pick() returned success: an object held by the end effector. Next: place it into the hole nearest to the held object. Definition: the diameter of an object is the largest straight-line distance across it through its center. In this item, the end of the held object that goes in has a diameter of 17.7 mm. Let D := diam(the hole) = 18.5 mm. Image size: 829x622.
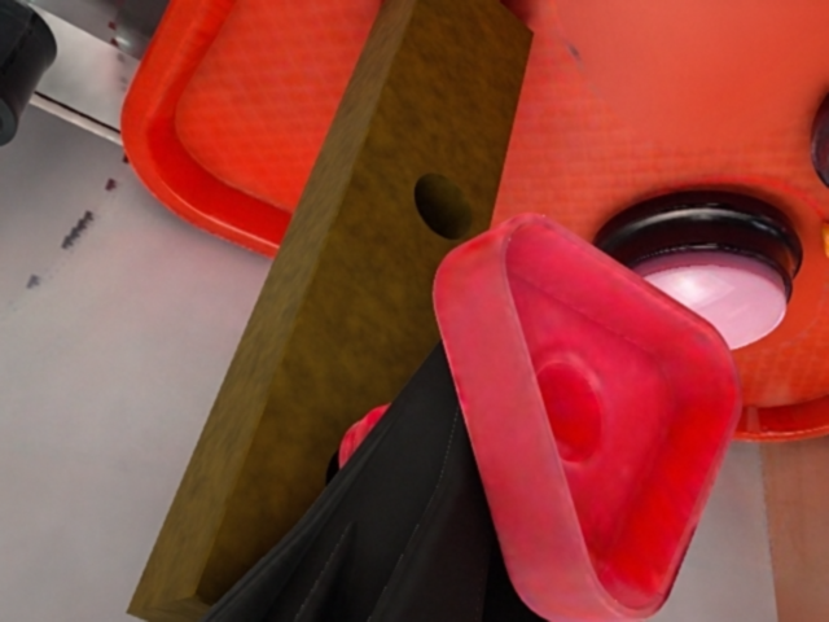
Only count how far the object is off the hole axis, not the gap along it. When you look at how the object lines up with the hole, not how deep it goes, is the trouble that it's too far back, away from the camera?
No
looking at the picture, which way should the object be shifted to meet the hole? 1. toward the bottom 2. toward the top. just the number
1
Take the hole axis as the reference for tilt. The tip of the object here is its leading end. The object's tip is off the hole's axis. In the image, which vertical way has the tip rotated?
Up
